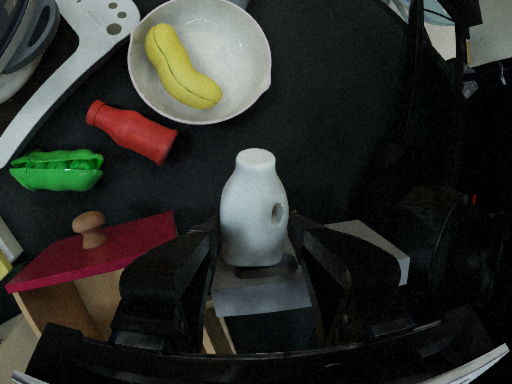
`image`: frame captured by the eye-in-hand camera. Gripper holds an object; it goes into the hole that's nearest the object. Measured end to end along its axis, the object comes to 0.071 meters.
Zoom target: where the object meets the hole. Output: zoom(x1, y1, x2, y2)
zoom(160, 120, 360, 320)
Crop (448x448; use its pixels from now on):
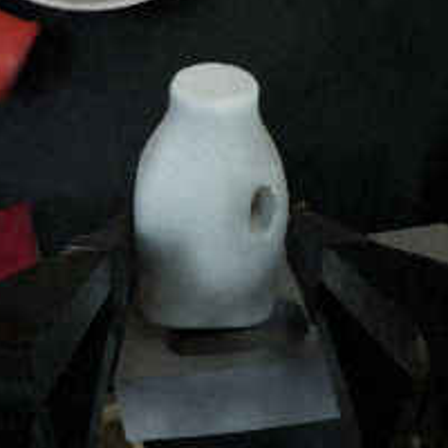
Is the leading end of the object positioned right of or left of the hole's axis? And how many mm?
Left, 7.7 mm
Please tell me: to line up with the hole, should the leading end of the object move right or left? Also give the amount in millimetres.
Right, 7.7 mm
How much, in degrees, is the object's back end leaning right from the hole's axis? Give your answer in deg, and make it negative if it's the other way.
7
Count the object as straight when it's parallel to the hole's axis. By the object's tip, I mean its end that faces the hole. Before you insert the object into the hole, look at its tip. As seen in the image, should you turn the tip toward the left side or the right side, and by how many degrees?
The right side, 7 degrees
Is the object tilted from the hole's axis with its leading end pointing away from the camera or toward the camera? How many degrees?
Away, 26°
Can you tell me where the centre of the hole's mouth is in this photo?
(236, 325)
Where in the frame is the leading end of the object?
(207, 290)
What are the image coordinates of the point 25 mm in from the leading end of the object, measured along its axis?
(209, 231)
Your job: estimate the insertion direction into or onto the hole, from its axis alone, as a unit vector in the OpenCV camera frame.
[0.11, 0.98, 0.18]
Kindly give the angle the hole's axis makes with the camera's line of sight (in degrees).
63°
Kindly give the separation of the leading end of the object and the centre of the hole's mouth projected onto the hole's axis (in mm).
12.6 mm
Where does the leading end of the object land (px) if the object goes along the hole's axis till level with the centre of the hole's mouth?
(212, 327)
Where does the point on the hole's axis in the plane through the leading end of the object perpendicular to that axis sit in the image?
(232, 288)
